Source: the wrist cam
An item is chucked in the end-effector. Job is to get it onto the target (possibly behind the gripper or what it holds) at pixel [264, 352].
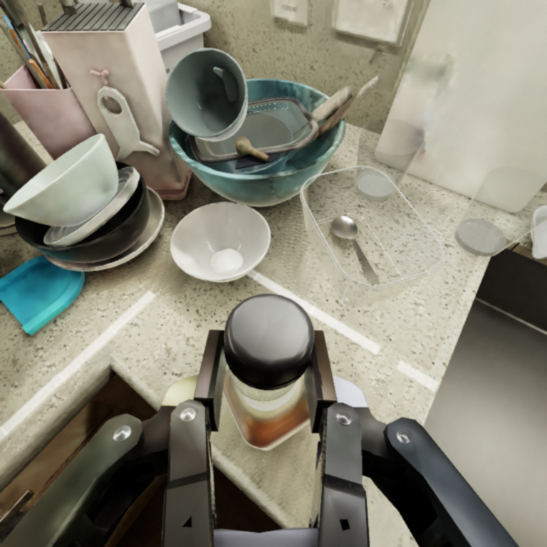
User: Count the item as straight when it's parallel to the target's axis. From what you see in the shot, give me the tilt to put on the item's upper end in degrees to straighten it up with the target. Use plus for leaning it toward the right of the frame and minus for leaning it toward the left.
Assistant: -7°

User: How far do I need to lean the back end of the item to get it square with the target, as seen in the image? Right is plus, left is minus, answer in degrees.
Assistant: -7°

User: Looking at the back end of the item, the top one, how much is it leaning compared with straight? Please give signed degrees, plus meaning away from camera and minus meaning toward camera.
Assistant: +11°

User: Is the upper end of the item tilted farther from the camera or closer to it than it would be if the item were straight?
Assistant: farther

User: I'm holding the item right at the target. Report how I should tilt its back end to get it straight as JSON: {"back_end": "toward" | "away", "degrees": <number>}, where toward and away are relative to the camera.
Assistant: {"back_end": "toward", "degrees": 11}

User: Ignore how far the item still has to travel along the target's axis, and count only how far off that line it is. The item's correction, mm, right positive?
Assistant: -2.2 mm
